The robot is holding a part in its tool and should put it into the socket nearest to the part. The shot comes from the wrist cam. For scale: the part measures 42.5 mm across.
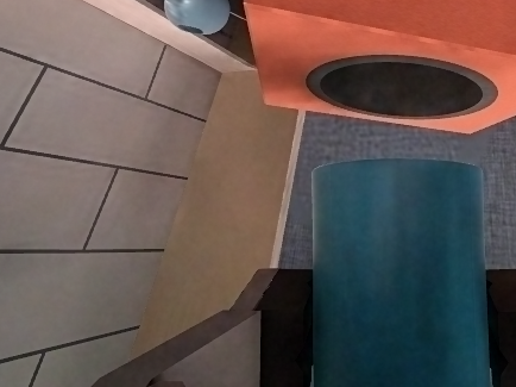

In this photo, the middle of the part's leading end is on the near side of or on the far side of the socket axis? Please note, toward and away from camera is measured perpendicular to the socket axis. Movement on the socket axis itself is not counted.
far side
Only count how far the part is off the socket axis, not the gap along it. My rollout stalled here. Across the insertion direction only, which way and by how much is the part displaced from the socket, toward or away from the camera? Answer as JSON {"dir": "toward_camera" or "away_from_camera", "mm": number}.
{"dir": "away_from_camera", "mm": 2}
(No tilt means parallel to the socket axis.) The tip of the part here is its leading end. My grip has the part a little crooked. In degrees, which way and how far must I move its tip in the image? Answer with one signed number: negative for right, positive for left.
-5°
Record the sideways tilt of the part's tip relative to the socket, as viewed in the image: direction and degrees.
Left, 5°
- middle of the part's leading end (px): (396, 172)
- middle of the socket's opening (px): (399, 94)
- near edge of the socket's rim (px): (401, 62)
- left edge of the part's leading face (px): (313, 172)
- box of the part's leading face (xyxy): [312, 157, 482, 181]
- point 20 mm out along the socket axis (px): (395, 171)
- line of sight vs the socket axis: 71°
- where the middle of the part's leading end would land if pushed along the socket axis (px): (400, 97)
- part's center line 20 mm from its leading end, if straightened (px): (391, 265)
